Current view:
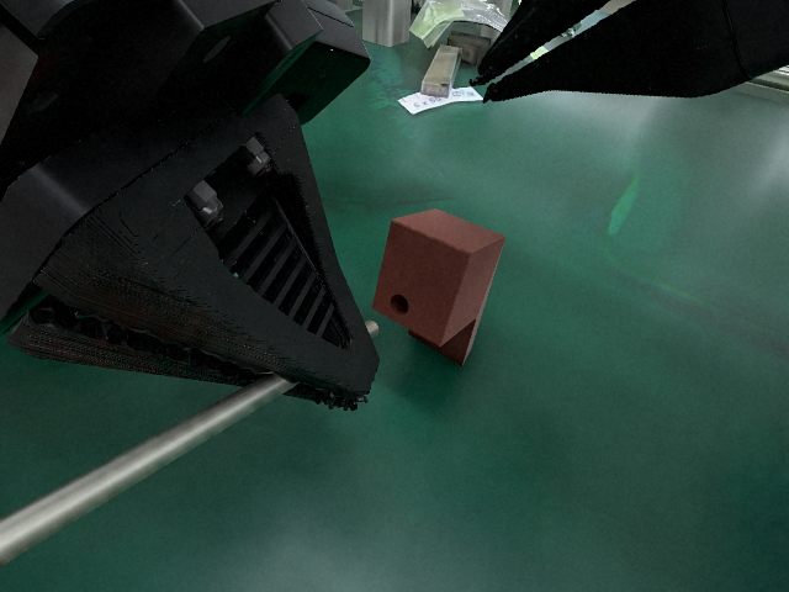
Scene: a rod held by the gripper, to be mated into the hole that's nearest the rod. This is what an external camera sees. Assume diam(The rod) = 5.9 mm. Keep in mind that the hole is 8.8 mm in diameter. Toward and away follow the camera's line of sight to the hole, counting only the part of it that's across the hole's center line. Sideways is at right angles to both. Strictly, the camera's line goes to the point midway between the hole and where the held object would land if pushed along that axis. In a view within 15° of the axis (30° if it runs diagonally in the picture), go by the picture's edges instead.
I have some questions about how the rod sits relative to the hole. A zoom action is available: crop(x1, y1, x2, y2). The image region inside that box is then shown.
crop(350, 240, 480, 370)
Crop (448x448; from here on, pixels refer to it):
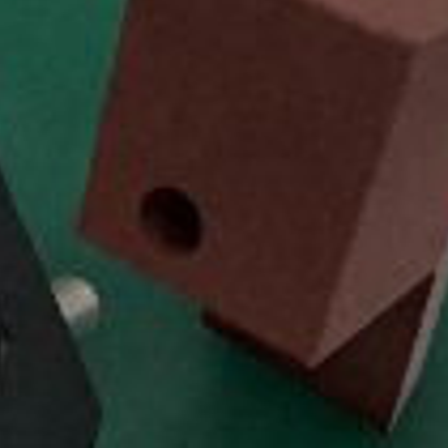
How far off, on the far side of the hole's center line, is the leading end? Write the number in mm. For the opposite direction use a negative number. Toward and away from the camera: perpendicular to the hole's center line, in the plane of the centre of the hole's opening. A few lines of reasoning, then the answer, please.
Leading end at (76, 303), hole at (169, 222)
Gap along the axis ≈ 28.9 mm
Pushed straight in, it lands at (229, 216)
Its miss has a component of 54.8 px toward the camera
Scale that way ≈ 7.01 px/mm
Offset = 54.8 / 7.01 = 7.8 mm
So: -7.8
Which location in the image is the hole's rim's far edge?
(143, 237)
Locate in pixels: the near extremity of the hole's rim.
(196, 207)
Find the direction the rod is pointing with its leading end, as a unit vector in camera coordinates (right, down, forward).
[0.49, -0.24, 0.84]
